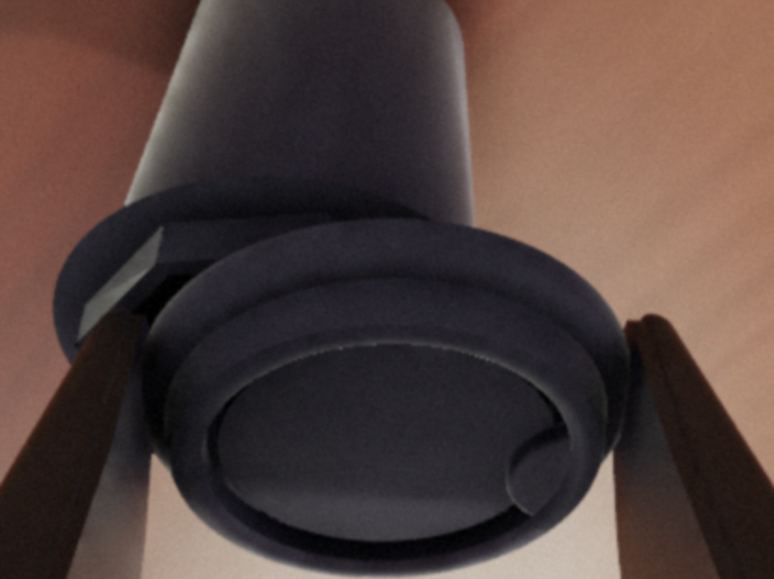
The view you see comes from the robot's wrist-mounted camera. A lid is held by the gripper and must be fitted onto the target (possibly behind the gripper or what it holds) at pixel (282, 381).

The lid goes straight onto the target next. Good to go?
No. Swing the lid's back end 4° left, pivoting on its leading end. Shift the lid 7.8 mm left and 3.5 mm away from the camera. Then guide it straight on.
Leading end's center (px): (388, 382)
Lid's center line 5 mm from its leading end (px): (388, 437)
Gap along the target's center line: 1.7 mm
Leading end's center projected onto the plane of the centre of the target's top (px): (389, 363)
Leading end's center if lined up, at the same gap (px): (280, 400)
